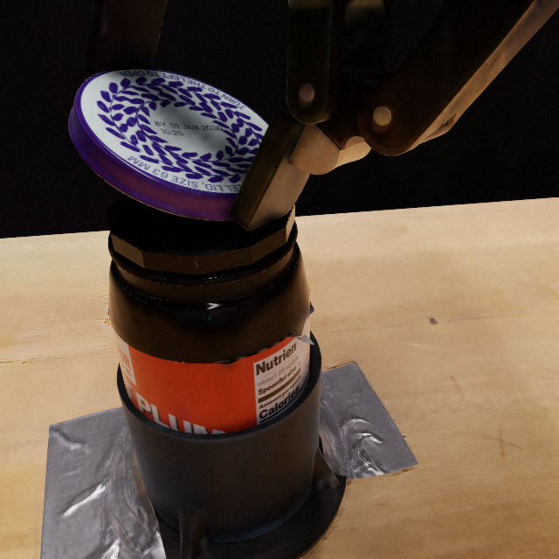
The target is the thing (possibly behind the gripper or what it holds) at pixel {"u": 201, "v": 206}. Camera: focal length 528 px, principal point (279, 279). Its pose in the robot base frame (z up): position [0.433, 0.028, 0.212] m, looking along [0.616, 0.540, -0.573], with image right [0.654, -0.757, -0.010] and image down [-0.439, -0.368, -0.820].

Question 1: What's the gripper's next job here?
Tilt the grasped lid's rear end 21° to the left and 13° away from the viewer, pivoting on its bottom. Move the grasped lid 4 mm to the right and 8 mm toward the viewer. Then push it straight on.
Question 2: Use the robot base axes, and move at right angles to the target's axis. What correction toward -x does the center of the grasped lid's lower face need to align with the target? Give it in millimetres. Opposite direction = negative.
2
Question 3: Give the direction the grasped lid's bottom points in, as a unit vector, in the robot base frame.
[-0.14, 0.39, -0.91]
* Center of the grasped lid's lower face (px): (182, 148)
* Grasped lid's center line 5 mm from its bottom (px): (186, 134)
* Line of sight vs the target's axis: 63°
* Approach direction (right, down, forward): [0.01, 0.82, 0.57]
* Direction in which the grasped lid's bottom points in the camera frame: [-0.38, 0.66, 0.64]
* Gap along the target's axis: 17 mm
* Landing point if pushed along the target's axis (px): (188, 196)
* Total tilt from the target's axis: 25°
